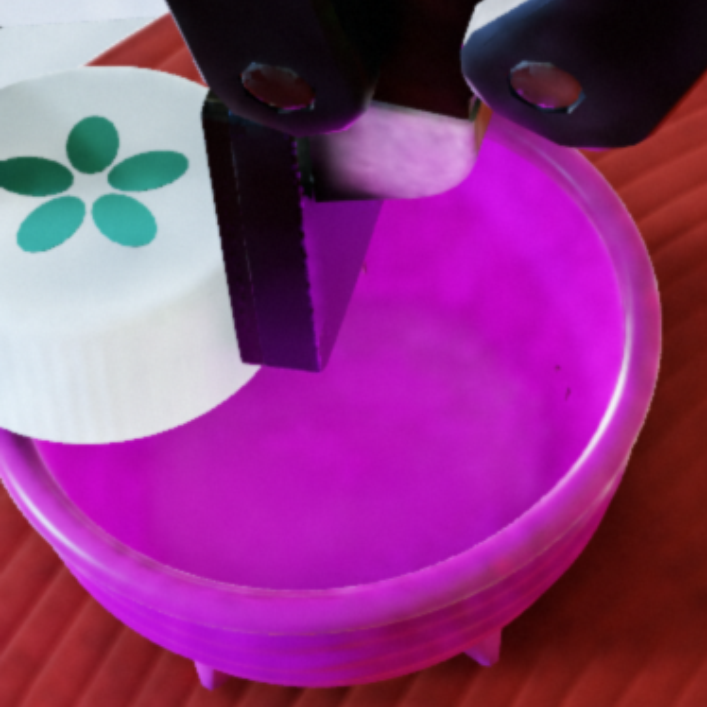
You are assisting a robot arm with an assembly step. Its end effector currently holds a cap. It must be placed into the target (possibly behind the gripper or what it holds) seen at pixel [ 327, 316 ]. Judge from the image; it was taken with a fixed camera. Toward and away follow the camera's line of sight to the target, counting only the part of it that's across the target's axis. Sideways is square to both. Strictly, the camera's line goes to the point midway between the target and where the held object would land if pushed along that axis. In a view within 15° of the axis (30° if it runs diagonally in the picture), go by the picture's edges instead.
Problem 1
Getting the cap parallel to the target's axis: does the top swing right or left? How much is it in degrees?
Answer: 2.5 degrees left
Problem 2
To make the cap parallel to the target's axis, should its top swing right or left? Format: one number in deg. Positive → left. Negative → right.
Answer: 2.5
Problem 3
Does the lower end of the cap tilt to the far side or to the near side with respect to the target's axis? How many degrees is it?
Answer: 4.2 degrees to the near side
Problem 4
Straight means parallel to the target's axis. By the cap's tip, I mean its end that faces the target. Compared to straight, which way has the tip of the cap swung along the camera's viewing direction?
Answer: Toward the camera
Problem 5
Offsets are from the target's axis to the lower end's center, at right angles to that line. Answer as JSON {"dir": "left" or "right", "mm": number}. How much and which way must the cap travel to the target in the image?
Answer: {"dir": "right", "mm": 17}
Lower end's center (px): (112, 308)
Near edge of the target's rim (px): (387, 578)
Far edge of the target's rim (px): (274, 90)
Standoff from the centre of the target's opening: 3 mm
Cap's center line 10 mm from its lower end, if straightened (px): (94, 241)
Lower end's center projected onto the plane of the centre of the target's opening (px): (117, 327)
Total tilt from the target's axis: 4.8 degrees
